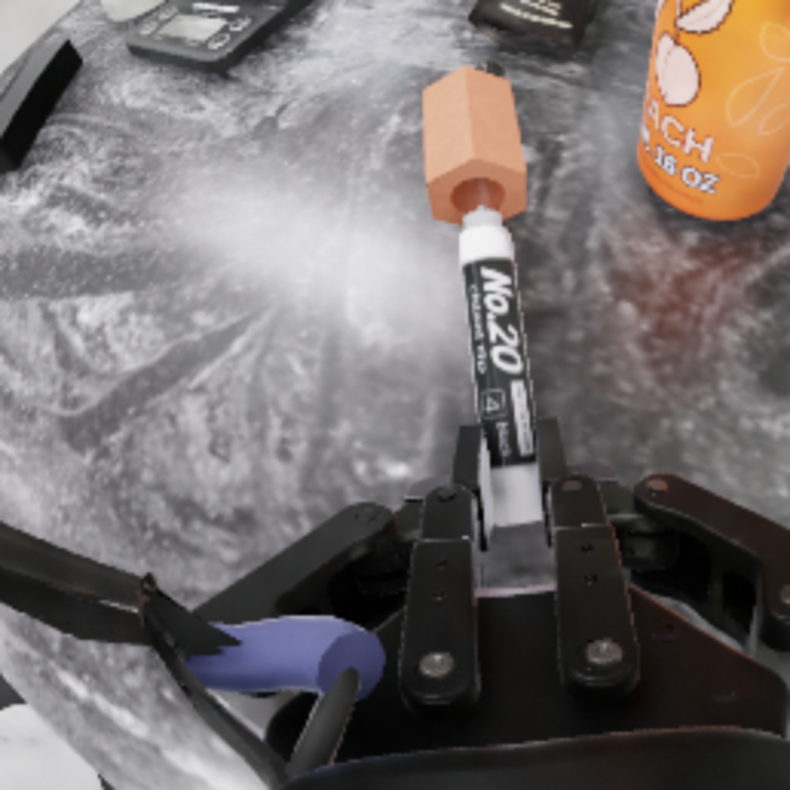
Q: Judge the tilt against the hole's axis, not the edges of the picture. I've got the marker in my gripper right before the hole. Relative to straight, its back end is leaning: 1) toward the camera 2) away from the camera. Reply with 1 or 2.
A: 2
